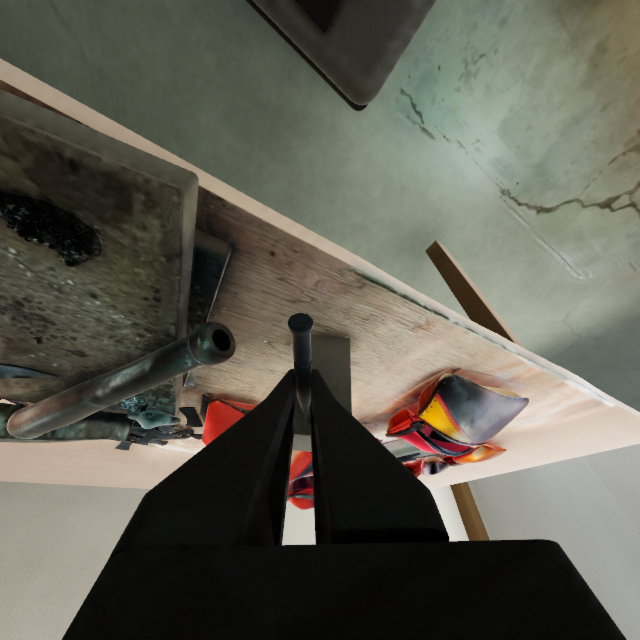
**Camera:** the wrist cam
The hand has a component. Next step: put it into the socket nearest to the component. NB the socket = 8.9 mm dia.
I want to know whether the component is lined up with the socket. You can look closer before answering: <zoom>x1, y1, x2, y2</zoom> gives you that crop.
<zoom>260, 350, 360, 450</zoom>
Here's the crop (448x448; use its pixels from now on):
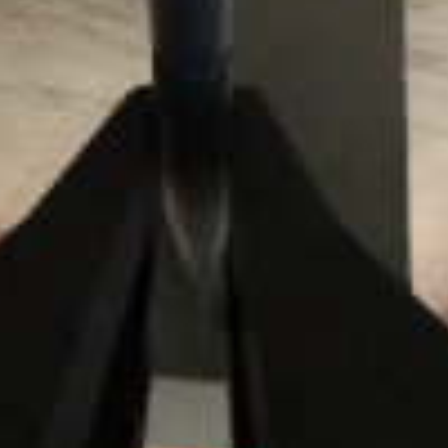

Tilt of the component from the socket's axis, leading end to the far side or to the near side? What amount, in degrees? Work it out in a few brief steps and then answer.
Leading end at x=202, y=273
50 mm back along its center line: x=192, y=64
If it were straight, that would be at x=207, y=60
The difference has a component of 4.9 px to the near side
At about 8.62 px/mm, that's 4.9 / 8.62 = 0.6 mm
Its tail end leans asin(0.6 / 50) = 1° that way, so its leading end points to the far side
Answer: far side, 1°

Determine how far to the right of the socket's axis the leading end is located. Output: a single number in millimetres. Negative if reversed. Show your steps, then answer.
Leading end at x=202, y=273, socket at x=233, y=300
Gap along the axis ≈ 9.6 mm
Pushed straight in, it lands at x=202, y=302
Its miss has a component of 30.9 px left
Scale that way ≈ 7.19 px/mm
Offset = 30.9 / 7.19 = 4.3 mm
Answer: -4.3

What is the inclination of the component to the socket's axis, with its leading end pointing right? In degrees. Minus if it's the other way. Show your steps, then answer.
Leading end at x=202, y=273
50 mm back along its center line: x=192, y=64
If it were straight, that would be at x=207, y=60
The difference has a component of 15.0 px left
At about 10.17 px/mm, that's 15.0 / 10.17 = 1.5 mm
Its tail end leans asin(1.5 / 50) = 2° that way, so its leading end points right
Answer: 2
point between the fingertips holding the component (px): x=195, y=130
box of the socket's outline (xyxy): [200, 268, 265, 333]
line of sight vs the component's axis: 23°
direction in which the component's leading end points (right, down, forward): [-0.02, 0.69, 0.72]
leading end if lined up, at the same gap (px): x=235, y=271
